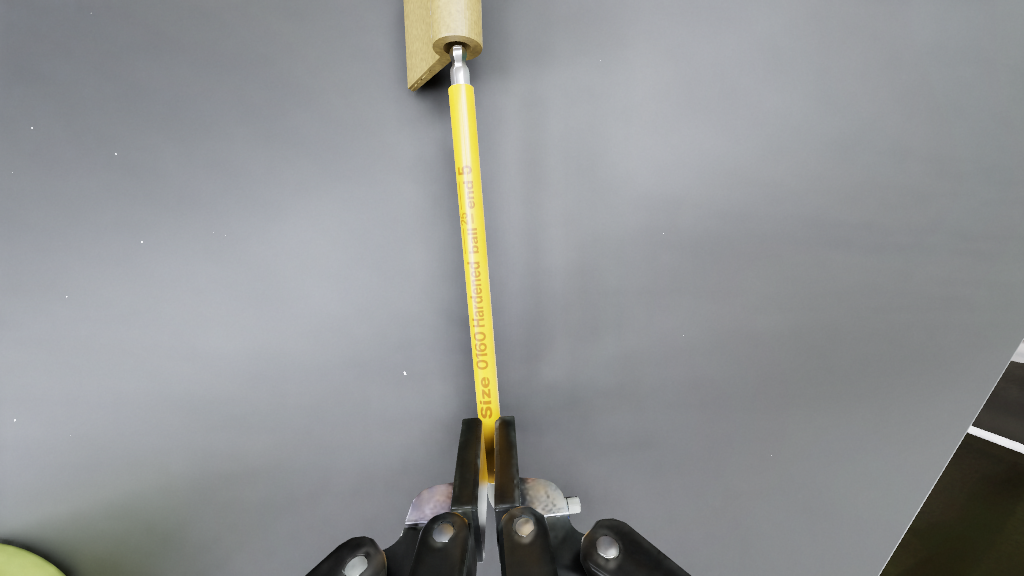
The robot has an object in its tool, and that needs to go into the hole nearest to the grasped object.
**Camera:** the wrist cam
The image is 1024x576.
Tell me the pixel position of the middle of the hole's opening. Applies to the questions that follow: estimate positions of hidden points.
(457,48)

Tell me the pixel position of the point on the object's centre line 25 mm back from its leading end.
(465,135)

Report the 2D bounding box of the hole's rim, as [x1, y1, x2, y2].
[442, 41, 471, 56]

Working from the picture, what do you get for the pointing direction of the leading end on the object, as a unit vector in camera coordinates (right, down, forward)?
[-0.07, -0.98, -0.16]

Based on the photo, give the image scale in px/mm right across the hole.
3.3

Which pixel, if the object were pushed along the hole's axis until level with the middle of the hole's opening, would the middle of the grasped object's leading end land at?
(457,43)

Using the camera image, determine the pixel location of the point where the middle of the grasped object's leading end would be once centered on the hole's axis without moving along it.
(457,52)

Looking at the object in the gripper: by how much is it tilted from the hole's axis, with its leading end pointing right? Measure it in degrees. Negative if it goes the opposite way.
-3

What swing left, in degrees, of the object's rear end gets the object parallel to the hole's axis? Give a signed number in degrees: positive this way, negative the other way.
3

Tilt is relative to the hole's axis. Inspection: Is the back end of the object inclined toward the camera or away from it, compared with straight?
The back end is inclined 3° away from the camera.

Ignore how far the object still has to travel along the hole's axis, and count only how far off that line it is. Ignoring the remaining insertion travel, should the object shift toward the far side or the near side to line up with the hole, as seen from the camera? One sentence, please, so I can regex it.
It should shift toward the far side.

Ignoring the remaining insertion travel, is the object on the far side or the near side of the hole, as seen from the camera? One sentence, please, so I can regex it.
It is on the near side.

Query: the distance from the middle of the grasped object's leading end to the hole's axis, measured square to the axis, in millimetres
3 mm
